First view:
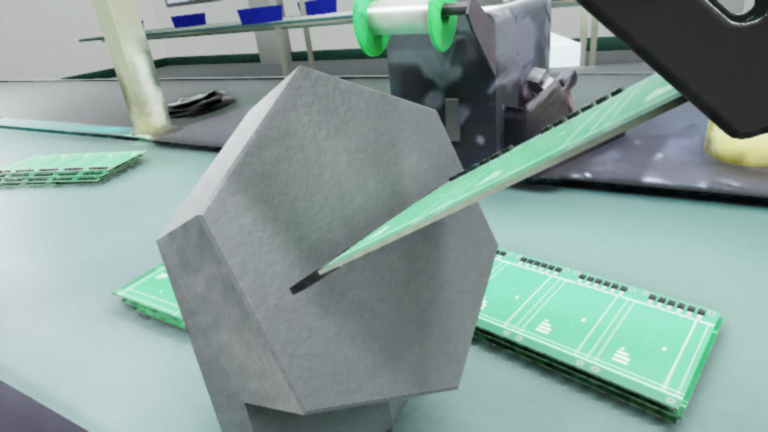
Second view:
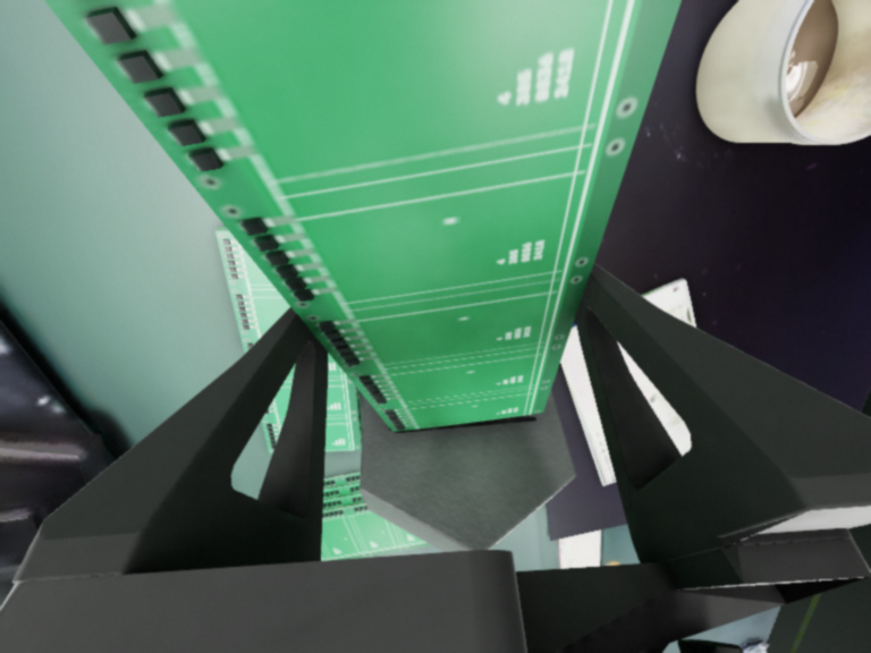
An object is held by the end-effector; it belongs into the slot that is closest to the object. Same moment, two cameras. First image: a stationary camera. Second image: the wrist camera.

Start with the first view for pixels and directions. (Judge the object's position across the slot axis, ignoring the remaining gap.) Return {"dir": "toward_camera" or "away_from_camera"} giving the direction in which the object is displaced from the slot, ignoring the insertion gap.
{"dir": "toward_camera"}
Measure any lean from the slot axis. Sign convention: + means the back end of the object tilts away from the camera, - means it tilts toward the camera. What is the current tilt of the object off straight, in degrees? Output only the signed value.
+8.9
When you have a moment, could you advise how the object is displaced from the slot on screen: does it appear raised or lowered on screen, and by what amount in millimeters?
Raised, 3.5 mm
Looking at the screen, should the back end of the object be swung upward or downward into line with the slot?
downward
